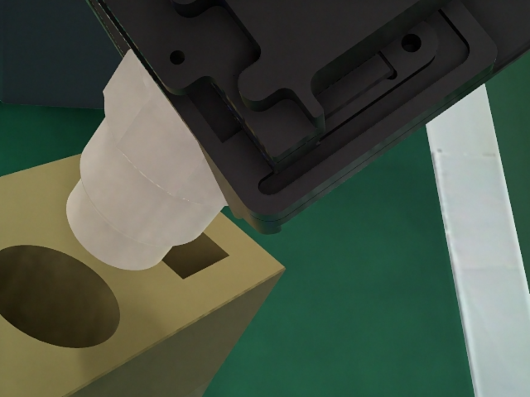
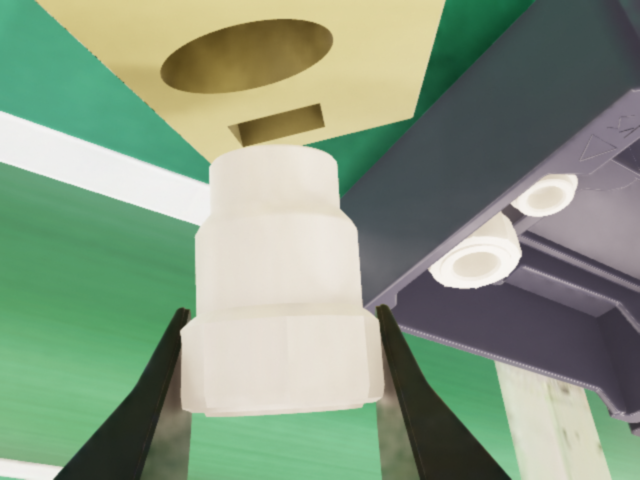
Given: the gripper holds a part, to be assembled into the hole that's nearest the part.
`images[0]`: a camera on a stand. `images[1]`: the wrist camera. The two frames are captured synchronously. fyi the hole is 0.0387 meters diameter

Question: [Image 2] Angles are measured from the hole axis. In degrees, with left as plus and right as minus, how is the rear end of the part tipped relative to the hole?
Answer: +10.1°

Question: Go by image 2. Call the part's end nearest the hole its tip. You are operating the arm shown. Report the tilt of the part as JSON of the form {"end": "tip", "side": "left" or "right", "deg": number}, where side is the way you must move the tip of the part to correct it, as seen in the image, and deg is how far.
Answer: {"end": "tip", "side": "left", "deg": 10.1}

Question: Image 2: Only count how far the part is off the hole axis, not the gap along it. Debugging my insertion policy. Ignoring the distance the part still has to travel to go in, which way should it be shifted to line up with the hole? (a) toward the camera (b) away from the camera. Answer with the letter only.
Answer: a

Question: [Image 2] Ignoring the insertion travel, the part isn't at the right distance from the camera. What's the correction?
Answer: Bring it closer to the camera.

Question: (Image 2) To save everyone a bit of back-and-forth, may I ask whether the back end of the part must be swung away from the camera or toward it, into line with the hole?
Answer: Away
